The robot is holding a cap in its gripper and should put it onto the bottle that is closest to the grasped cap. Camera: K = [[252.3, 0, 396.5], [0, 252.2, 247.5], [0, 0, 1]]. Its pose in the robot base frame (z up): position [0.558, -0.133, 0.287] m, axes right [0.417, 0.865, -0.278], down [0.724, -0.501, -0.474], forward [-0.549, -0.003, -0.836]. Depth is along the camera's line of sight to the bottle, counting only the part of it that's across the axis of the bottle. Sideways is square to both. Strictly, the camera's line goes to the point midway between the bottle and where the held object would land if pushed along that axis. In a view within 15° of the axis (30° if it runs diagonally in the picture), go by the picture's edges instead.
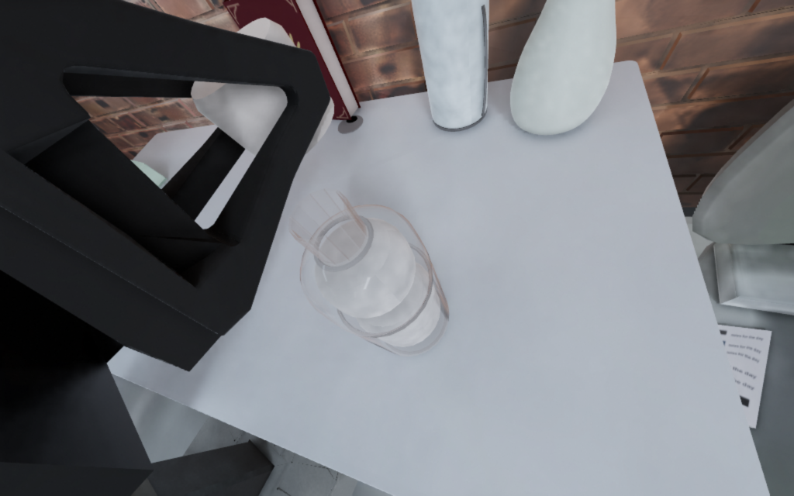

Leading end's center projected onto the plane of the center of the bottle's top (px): [335, 184]
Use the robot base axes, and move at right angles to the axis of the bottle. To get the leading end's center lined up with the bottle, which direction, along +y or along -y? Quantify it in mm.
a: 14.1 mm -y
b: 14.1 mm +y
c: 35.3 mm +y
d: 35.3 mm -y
a
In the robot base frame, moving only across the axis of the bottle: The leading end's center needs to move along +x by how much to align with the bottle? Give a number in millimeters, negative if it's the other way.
12.1
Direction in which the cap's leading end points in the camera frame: [0.40, 0.37, 0.84]
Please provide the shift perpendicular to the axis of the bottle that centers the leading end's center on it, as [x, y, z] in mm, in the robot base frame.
[12.1, -14.1, 0.0]
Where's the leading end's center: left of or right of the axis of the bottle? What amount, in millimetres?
Right, 16.1 mm
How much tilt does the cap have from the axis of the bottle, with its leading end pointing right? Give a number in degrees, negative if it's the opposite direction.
9
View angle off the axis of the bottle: 50 degrees
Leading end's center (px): [296, 129]
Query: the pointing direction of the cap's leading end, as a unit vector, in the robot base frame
[-0.03, 0.16, -0.99]
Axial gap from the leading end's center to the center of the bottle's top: 32.8 mm
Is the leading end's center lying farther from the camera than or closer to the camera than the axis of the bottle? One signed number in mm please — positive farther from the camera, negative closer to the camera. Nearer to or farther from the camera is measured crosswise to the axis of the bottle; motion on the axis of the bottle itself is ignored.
9.4
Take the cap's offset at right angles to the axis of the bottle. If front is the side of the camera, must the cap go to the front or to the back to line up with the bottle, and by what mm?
To the front, 9.4 mm.
